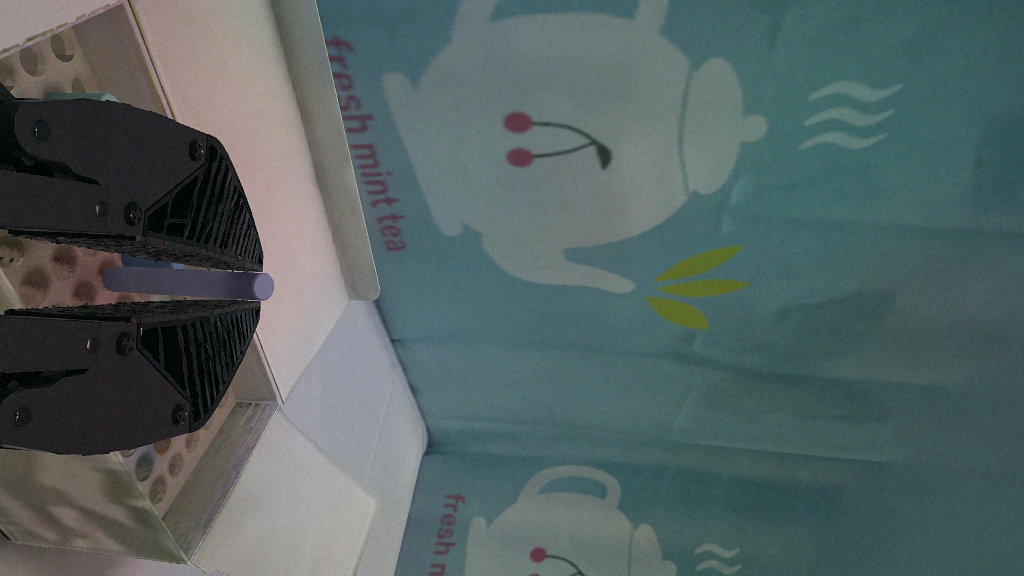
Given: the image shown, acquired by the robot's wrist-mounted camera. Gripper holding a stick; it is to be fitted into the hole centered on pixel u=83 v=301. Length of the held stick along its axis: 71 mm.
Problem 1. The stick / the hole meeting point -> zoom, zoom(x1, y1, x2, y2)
zoom(30, 200, 230, 400)
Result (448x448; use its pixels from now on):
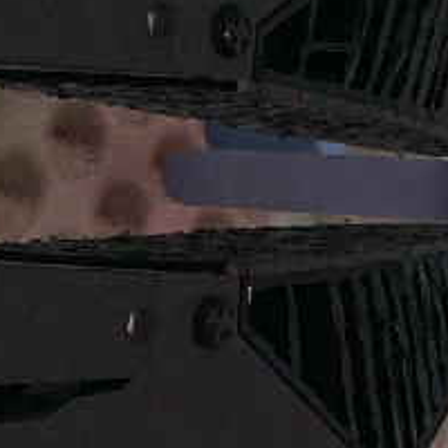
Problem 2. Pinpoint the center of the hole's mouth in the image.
(119, 227)
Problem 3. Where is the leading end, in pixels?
(190, 177)
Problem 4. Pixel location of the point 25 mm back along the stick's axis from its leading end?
(296, 182)
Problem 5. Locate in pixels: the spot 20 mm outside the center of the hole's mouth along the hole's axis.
(246, 235)
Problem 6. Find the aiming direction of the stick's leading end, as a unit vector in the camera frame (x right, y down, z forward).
[-0.88, -0.04, 0.48]
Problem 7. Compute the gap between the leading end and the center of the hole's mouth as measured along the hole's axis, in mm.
2.6
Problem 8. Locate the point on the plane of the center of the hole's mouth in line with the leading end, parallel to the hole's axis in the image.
(175, 176)
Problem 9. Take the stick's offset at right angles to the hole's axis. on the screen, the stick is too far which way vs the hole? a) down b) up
b
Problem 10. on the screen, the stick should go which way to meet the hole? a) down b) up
a
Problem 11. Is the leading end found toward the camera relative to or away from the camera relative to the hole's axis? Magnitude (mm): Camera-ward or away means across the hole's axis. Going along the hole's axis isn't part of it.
9.6 mm away
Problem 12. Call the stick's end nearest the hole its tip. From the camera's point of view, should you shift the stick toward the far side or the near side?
The near side
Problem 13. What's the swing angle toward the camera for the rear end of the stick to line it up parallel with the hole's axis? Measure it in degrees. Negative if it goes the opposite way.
-20
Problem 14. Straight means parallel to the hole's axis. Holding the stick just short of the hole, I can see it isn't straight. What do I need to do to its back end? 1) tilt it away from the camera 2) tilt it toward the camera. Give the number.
1
